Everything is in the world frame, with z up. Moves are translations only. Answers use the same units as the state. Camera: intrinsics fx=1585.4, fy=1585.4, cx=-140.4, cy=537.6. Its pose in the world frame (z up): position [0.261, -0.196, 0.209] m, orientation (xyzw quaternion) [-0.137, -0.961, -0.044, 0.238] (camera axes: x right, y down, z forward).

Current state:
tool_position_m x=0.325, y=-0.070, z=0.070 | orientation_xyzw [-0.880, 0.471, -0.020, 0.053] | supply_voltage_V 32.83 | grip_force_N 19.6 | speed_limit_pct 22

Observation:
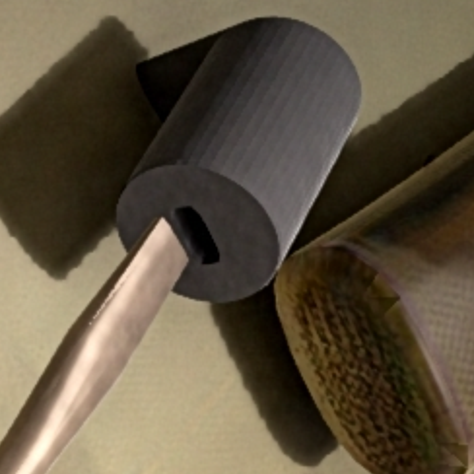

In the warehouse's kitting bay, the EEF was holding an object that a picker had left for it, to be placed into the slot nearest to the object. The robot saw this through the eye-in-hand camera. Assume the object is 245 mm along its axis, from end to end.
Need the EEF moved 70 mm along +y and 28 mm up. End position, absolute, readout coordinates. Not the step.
x=0.325, y=0.000, z=0.098
